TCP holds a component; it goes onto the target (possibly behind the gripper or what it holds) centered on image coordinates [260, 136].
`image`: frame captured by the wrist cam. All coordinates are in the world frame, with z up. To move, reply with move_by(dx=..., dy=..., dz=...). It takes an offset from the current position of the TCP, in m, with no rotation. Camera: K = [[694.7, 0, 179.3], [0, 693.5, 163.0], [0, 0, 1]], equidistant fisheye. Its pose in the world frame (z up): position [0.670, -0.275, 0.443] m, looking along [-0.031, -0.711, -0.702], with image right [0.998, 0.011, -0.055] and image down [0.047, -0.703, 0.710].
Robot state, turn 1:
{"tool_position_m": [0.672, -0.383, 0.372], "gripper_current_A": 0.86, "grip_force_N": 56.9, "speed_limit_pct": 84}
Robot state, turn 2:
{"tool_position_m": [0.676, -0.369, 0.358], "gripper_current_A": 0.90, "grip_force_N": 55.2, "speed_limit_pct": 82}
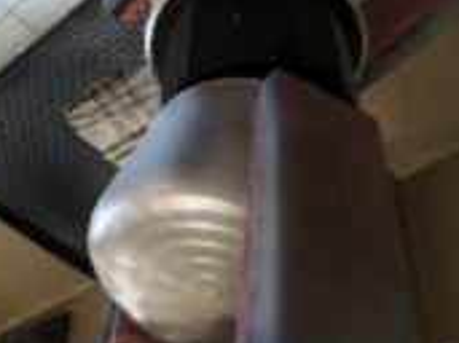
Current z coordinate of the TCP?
0.358
